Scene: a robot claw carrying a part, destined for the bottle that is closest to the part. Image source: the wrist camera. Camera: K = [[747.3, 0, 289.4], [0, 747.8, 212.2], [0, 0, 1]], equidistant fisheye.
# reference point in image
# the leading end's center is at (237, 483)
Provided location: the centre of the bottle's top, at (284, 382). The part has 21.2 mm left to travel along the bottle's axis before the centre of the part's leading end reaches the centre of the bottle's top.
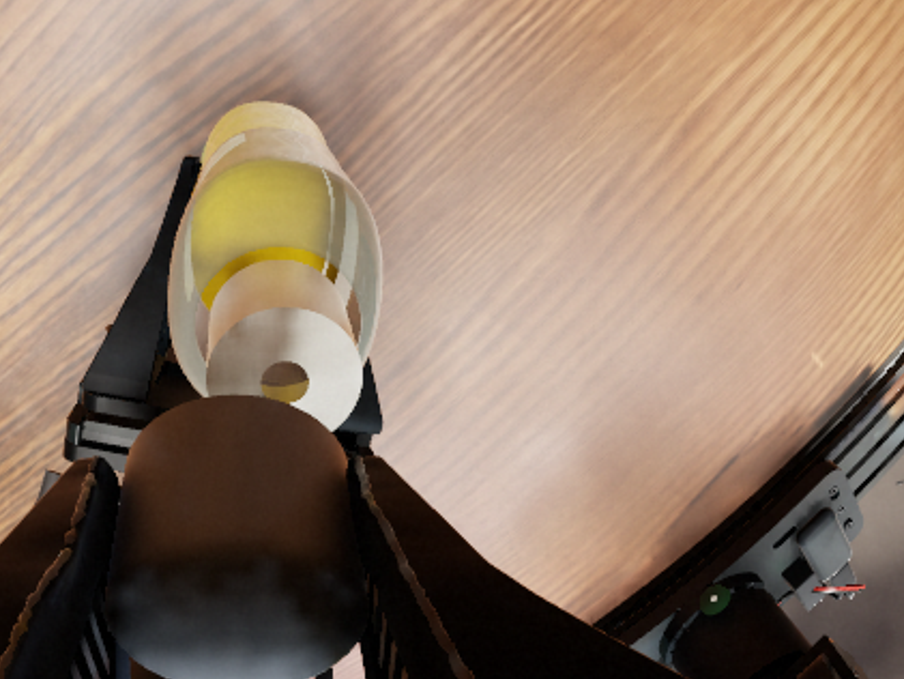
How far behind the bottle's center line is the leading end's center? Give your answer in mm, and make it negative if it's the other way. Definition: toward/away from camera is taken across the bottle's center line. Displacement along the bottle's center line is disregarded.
+5
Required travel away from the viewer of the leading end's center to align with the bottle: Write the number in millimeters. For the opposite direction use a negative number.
-5
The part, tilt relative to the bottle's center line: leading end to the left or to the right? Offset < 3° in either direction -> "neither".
neither
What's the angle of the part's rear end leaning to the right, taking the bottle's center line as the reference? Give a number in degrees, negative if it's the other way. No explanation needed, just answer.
-0.4
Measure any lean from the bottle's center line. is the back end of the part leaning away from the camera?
yes
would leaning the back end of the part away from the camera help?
no
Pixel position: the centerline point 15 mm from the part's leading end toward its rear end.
(236, 561)
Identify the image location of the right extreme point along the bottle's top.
(364, 378)
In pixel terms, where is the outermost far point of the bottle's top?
(287, 450)
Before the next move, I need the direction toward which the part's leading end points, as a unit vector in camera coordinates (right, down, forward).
[-0.05, -0.38, 0.92]
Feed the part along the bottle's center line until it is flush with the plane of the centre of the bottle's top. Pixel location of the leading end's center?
(237, 412)
